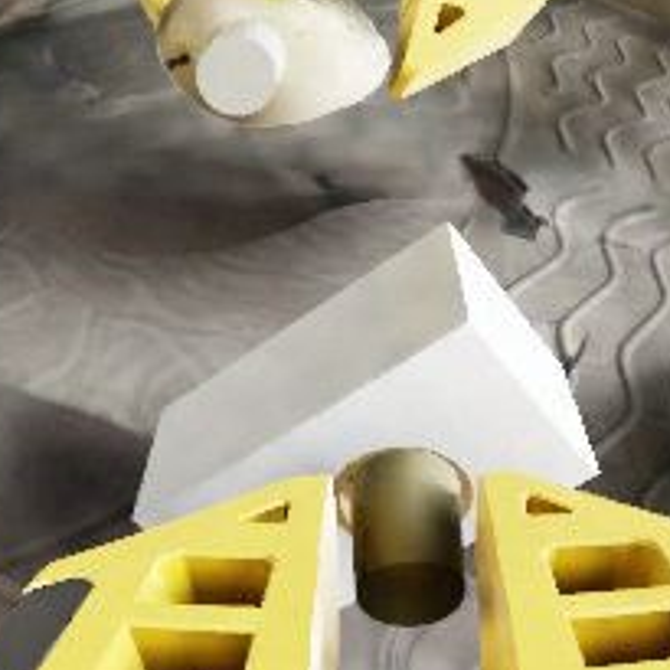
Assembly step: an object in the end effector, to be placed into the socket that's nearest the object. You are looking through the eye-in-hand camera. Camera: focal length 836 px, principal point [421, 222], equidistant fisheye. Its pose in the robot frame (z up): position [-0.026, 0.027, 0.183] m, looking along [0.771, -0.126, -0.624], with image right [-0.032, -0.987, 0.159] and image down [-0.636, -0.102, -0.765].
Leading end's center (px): [404, 487]
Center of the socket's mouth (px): [401, 500]
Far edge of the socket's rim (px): [404, 540]
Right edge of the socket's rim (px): [462, 495]
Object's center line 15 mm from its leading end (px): [409, 576]
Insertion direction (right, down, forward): [-0.07, -0.43, 0.90]
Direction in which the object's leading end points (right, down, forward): [-0.05, -0.43, 0.90]
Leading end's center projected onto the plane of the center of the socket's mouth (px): [402, 465]
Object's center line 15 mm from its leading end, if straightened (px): [411, 576]
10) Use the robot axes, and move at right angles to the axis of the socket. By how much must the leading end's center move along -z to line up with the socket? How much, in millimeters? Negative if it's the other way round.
+6.2
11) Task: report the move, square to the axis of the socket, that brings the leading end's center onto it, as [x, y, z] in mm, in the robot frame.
[-1.6, -0.7, -6.2]
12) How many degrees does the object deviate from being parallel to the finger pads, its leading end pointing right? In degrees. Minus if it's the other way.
-1
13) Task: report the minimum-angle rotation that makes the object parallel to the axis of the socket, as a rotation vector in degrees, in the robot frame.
[0, 0, 1]
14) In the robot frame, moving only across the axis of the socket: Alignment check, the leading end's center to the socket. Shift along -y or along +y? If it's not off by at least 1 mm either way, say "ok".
ok
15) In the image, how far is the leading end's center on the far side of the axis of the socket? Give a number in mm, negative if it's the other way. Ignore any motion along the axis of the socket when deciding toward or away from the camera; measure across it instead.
-6.4
